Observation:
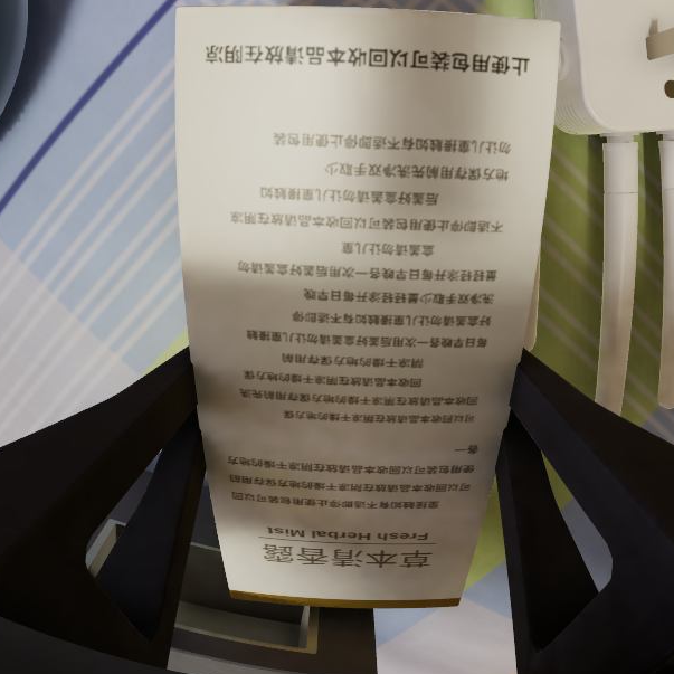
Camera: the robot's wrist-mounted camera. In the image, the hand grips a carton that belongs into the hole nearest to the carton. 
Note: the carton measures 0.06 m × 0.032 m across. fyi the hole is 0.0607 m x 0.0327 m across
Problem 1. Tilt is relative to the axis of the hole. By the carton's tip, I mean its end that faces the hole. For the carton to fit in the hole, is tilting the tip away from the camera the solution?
No

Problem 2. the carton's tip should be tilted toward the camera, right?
yes

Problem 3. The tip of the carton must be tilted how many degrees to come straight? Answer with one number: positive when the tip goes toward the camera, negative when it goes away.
+11°

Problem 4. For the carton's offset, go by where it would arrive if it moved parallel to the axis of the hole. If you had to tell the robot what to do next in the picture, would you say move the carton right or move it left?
I'd say move it left.

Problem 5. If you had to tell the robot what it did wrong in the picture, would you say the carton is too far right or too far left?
I'd say it's too far right.

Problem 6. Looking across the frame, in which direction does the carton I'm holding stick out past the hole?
To the right.

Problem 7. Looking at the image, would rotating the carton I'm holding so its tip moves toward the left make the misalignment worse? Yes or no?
No

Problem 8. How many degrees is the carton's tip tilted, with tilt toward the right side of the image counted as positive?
8°

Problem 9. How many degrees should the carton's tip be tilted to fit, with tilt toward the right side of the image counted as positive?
-8°

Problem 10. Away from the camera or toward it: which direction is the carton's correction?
Toward the camera.
